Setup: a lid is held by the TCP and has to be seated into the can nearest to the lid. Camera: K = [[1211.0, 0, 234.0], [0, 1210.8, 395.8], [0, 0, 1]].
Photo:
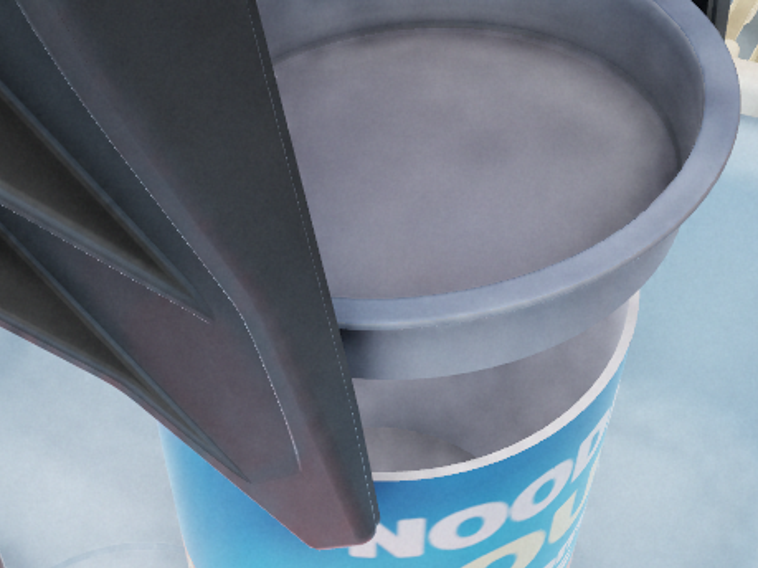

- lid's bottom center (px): (407, 182)
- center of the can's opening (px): (379, 269)
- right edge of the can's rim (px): (631, 273)
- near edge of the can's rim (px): (371, 474)
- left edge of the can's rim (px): (140, 265)
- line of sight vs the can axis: 42 degrees
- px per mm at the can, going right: 8.2
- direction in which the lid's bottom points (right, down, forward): [0.17, 0.65, 0.74]
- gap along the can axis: 16.1 mm
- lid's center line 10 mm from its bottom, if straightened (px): (410, 112)
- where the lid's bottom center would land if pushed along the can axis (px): (403, 279)
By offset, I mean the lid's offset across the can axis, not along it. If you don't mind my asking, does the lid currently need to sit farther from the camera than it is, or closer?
farther
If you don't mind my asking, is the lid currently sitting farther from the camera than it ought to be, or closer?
closer
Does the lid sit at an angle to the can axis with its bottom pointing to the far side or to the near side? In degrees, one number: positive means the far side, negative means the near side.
-4
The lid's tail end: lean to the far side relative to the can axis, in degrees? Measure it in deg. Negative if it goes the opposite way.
+4
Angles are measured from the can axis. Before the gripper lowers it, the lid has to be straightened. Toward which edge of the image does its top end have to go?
Right
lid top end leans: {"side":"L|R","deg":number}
{"side":"L","deg":5}
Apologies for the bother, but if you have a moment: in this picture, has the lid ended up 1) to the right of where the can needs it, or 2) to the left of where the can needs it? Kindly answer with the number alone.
1
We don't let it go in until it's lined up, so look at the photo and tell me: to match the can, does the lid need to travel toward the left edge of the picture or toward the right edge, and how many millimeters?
Toward the left edge, 3.0 mm
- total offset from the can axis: 3.4 mm
